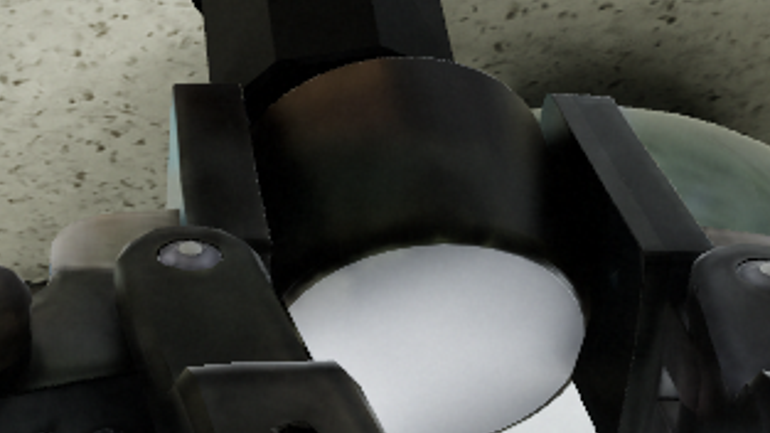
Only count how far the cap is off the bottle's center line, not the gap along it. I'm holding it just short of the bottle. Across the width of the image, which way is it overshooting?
To the right.
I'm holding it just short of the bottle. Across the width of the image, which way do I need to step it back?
To the left.
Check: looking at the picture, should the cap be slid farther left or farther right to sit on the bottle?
Farther left
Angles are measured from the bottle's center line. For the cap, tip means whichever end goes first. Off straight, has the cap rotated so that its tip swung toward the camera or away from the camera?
Away from the camera
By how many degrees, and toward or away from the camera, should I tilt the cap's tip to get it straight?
13 degrees, toward the camera.
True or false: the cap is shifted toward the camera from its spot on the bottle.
False
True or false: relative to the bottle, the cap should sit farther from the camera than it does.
False
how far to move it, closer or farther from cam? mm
closer, 2.3 mm
